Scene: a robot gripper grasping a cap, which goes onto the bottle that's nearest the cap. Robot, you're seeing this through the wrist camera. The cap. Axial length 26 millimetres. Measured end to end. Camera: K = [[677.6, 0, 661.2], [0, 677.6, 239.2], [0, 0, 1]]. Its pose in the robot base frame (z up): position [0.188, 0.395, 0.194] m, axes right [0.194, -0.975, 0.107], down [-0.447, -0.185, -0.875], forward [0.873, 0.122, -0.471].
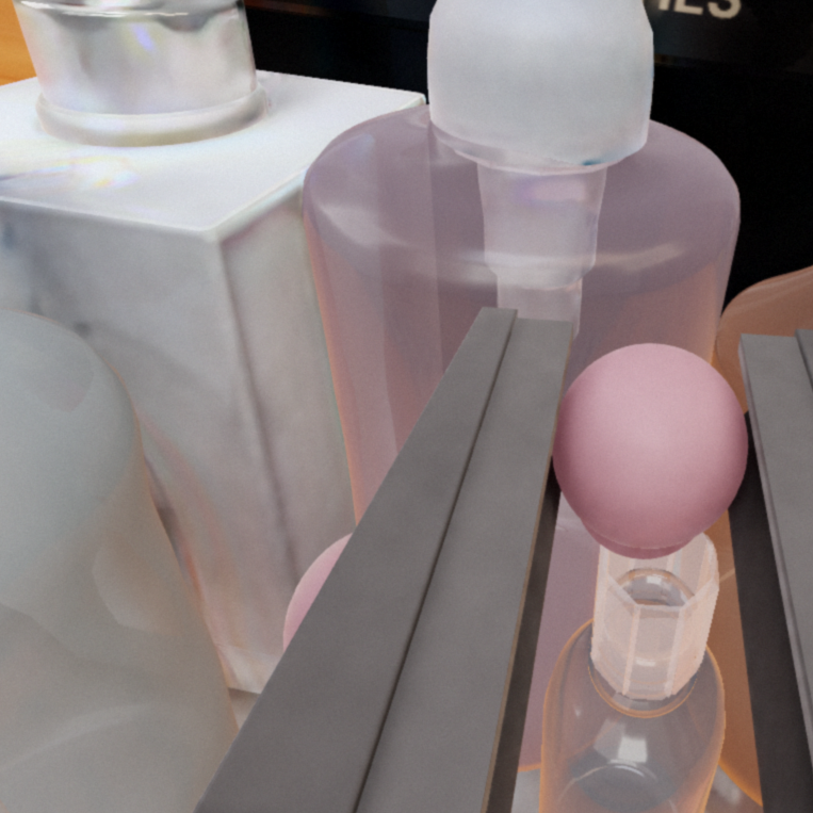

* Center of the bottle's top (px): [660, 557]
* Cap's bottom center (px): [642, 491]
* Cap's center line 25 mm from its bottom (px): [658, 386]
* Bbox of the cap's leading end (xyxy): [575, 432, 709, 560]
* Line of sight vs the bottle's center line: 37°
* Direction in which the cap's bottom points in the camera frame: [-0.09, 0.75, 0.66]
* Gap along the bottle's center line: 11 mm
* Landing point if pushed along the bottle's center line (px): [636, 542]
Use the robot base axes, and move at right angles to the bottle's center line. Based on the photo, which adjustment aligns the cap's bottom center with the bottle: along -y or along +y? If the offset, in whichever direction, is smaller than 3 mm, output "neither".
-y
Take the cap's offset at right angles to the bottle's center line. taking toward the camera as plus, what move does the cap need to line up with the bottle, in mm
+2 mm
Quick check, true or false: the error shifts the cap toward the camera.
False
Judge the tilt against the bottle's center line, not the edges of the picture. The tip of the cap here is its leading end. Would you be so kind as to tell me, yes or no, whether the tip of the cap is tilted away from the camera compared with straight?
Yes
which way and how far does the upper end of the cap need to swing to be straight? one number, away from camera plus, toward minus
+13°
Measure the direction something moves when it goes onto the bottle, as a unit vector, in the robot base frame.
[0.00, 0.00, -1.00]
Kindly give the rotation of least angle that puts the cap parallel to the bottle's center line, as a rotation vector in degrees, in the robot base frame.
[-2, 13, 0]
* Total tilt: 13°
